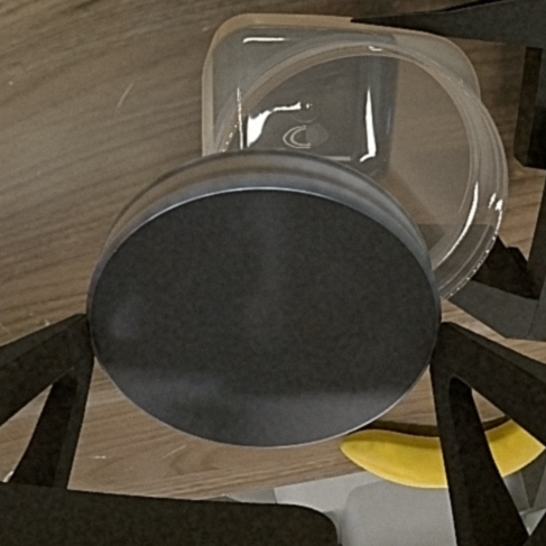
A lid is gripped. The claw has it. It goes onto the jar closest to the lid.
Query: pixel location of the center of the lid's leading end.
[263, 303]
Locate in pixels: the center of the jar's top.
[367, 205]
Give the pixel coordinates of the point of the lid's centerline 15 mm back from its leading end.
[263, 344]
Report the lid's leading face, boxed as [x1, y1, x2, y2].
[96, 146, 430, 410]
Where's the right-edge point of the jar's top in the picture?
[508, 166]
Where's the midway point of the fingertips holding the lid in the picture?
[264, 339]
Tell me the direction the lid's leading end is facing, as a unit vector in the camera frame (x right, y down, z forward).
[0.03, -0.69, 0.72]
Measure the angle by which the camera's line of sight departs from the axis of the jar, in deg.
25.7 degrees
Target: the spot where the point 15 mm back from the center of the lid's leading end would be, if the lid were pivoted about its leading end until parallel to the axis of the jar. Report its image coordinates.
[267, 337]
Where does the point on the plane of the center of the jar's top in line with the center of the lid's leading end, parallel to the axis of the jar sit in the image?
[262, 287]
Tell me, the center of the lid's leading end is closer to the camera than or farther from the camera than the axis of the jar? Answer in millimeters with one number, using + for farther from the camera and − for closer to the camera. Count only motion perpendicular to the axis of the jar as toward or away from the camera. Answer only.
14.0
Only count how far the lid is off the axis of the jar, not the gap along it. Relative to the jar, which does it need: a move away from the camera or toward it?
toward
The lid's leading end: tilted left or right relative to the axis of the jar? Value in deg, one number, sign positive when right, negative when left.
6.1
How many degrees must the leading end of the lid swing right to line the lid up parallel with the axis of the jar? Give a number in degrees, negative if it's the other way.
-6.1
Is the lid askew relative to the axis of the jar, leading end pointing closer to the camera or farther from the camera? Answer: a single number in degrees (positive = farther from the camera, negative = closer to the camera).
-6.2
